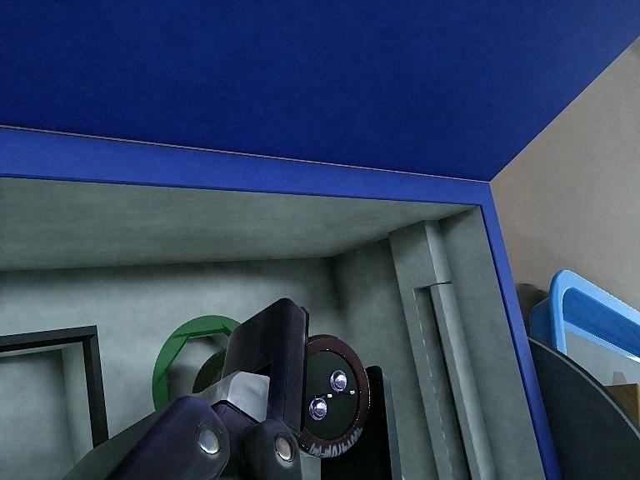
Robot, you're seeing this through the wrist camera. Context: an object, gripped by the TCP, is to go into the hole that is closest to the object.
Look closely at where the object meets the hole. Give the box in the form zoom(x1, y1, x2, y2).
zoom(110, 170, 420, 480)
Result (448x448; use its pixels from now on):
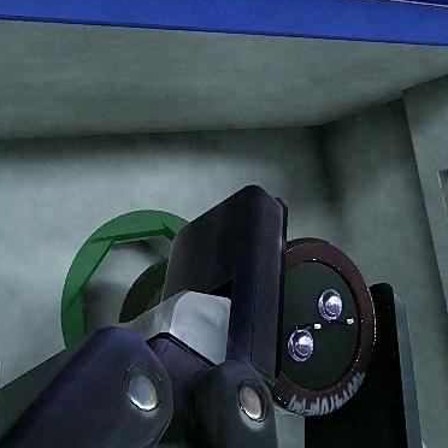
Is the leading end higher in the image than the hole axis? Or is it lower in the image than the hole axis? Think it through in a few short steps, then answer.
Leading end at [178, 327], hole at [153, 307]
Gap along the axis ≈ 6.4 mm
Pushed straight in, it lands at [162, 329]
Its miss has a component of 22.4 px toward the bottom of the picture
Scale that way ≈ 4.61 px/mm
Offset = 22.4 / 4.61 = 4.9 mm
Answer: lower
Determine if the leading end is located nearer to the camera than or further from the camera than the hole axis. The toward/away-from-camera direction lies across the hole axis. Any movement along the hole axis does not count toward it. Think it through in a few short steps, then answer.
Leading end at [178, 327], hole at [153, 307]
Gap along the axis ≈ 6.4 mm
Pushed straight in, it lands at [162, 329]
Its miss has a component of 7.5 px further from the camera
Scale that way ≈ 3.89 px/mm
Offset = 7.5 / 3.89 = 1.9 mm
Answer: further
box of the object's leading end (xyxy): [114, 257, 234, 401]
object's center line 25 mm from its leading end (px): [246, 325]
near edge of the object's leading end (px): [114, 335]
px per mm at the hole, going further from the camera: 3.9
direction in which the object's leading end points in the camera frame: [-0.65, 0.22, 0.73]
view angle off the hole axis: 31°
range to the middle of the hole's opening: 18.8 cm
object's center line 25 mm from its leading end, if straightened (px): [247, 321]
